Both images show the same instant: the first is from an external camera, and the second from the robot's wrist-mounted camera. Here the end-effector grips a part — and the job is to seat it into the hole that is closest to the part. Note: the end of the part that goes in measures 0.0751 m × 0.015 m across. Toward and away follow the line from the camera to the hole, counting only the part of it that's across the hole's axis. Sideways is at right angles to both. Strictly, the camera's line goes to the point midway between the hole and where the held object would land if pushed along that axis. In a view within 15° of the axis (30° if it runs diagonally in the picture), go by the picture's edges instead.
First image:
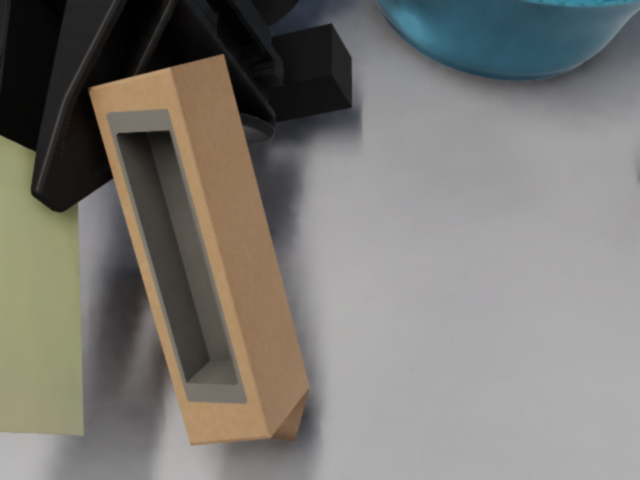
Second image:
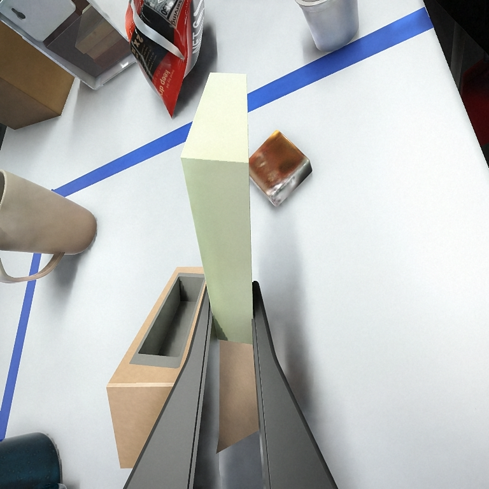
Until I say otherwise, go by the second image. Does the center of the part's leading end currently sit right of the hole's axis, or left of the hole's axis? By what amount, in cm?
right, 2.9 cm

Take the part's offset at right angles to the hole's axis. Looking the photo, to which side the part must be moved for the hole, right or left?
Left

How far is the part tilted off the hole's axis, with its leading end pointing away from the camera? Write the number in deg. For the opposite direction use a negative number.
26

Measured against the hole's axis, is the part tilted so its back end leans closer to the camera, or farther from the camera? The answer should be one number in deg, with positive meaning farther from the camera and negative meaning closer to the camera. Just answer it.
-26

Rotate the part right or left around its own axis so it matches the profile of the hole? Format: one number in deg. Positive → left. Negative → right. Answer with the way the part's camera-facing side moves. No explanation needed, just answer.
0

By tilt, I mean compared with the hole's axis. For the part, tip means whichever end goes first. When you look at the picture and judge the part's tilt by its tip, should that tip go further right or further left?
The tip should go further left.

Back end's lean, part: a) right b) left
b
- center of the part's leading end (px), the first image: (58, 298)
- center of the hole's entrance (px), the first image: (178, 261)
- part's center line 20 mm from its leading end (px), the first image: (10, 289)
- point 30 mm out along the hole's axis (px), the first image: (127, 295)
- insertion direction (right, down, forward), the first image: [0.30, -0.27, 0.92]
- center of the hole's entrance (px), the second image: (178, 306)
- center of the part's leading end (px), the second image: (237, 273)
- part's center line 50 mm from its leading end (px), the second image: (235, 182)
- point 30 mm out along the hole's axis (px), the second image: (174, 249)
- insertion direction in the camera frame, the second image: [0.00, 0.96, 0.29]
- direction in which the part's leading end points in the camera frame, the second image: [0.00, 0.74, 0.68]
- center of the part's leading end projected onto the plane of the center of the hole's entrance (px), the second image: (237, 305)
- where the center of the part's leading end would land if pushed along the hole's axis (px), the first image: (90, 279)
